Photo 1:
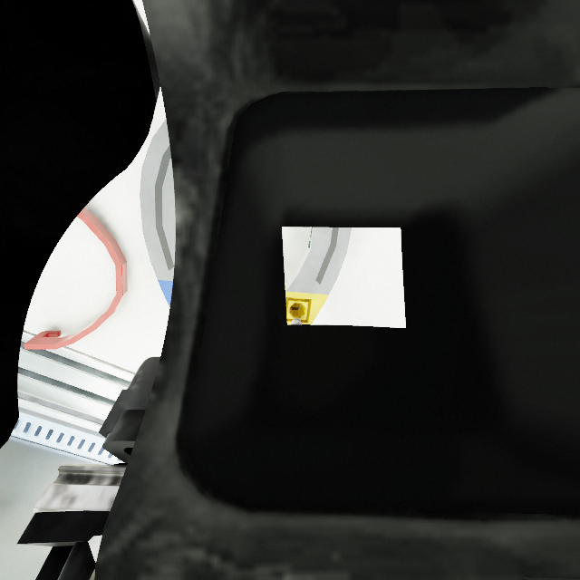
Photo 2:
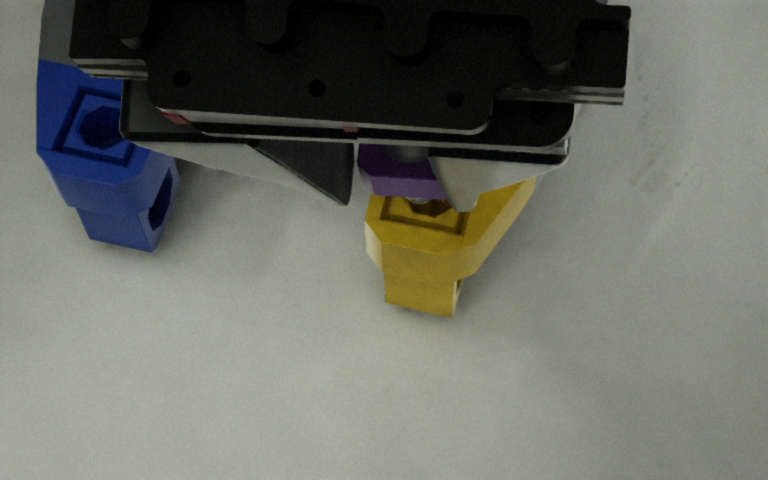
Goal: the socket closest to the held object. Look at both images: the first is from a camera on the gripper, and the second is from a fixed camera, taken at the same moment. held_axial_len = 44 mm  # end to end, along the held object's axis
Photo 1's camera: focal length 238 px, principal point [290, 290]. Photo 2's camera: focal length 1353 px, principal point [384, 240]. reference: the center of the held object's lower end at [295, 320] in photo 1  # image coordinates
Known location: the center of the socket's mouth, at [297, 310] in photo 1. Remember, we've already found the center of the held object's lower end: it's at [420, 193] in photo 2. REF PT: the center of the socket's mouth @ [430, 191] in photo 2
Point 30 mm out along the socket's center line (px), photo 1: [301, 328]
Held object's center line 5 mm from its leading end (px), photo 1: [296, 324]
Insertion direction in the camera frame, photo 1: [-0.06, -0.31, 0.95]
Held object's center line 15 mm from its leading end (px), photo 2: [416, 168]
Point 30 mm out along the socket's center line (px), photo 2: [431, 122]
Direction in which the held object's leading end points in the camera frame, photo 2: [0.09, 0.35, 0.93]
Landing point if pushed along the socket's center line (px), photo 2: [420, 209]
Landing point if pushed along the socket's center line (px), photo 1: [295, 316]
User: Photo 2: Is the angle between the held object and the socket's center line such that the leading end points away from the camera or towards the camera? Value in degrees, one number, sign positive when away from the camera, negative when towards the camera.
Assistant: +8
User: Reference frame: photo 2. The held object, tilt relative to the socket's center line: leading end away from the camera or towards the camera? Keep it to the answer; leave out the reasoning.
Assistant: Away
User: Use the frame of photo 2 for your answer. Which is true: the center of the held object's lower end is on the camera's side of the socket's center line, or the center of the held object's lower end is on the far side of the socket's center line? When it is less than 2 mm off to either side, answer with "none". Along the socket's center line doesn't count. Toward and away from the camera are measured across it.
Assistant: Camera's side
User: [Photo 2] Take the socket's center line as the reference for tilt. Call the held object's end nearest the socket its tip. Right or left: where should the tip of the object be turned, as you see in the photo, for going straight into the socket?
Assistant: left
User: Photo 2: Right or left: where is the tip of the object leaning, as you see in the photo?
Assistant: right
